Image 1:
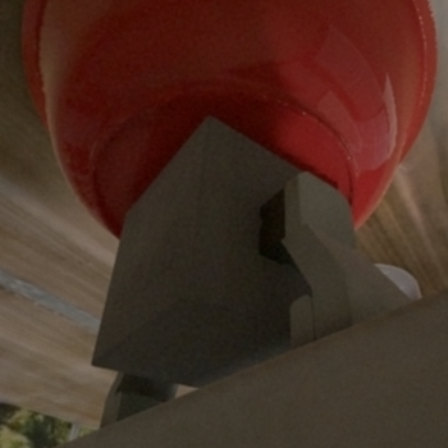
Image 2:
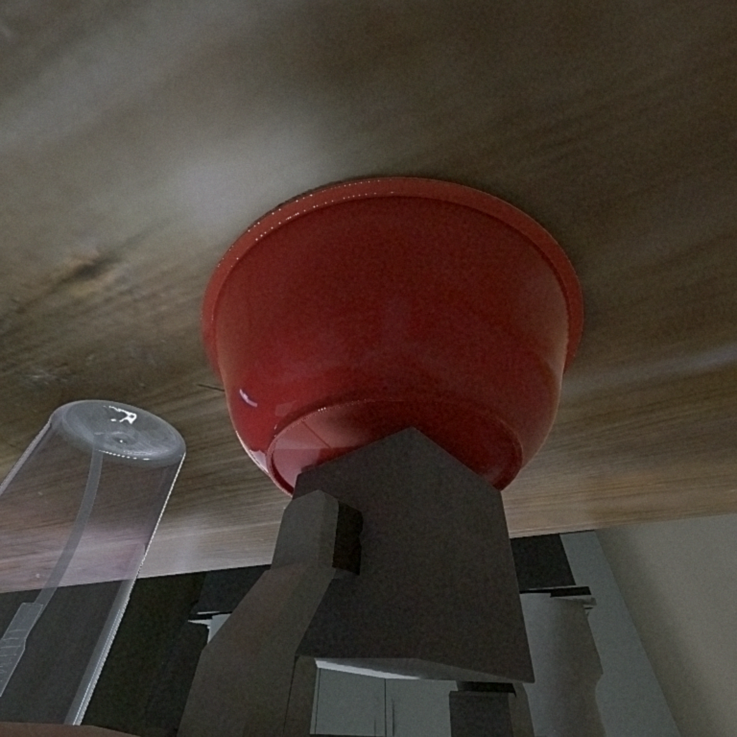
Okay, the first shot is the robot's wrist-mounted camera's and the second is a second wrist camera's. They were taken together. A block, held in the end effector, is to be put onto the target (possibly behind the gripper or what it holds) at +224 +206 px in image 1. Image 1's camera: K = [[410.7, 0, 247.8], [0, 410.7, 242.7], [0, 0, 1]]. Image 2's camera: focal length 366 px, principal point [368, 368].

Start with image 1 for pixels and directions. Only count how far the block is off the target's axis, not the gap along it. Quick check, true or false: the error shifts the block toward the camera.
True

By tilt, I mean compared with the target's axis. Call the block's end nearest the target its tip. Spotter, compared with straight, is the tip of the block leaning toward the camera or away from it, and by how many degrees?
Toward the camera, 3.3°

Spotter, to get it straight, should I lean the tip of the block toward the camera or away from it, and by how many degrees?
Away from the camera, 3.3°

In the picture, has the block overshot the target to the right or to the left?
It has overshot to the right.

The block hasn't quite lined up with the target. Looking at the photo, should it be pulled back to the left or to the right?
It should be pulled back to the left.
